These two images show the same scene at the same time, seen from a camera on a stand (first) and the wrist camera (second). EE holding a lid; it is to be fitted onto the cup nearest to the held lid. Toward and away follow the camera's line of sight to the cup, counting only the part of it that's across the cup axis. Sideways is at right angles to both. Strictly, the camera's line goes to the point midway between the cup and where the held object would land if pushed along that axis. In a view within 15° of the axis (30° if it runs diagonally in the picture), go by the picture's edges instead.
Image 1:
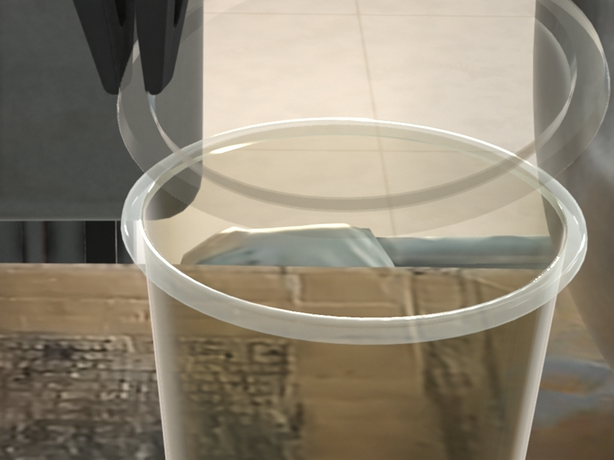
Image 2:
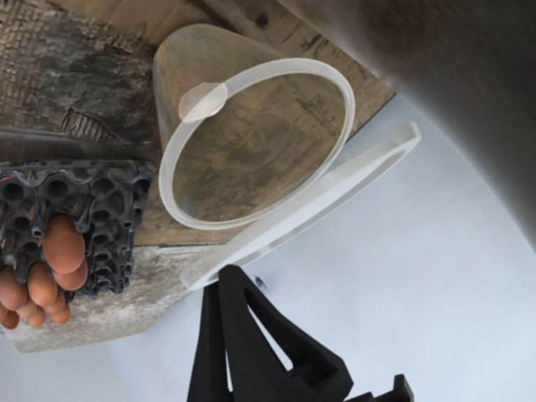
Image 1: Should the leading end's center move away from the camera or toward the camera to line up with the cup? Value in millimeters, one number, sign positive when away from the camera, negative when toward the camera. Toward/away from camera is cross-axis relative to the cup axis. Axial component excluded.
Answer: -5

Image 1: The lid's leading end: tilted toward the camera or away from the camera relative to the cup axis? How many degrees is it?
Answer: away, 11.1°

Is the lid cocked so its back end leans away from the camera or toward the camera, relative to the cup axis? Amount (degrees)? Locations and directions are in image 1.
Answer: toward, 11.1°

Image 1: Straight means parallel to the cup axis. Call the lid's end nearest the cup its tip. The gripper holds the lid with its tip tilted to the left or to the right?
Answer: The tip is tilted to the right.

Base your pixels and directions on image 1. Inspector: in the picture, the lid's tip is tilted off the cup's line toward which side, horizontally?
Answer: Right

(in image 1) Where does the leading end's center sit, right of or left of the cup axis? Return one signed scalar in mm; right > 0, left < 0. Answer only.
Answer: 0
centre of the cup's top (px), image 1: (354, 211)
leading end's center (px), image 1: (362, 86)
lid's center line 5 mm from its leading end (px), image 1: (360, 68)
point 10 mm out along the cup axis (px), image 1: (356, 173)
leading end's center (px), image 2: (303, 211)
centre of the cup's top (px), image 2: (272, 165)
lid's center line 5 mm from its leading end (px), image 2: (310, 221)
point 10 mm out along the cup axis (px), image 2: (282, 179)
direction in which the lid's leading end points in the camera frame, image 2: [-0.52, -0.82, 0.22]
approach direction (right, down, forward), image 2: [-0.50, -0.76, 0.42]
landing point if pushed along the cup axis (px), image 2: (268, 162)
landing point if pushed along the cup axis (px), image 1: (356, 203)
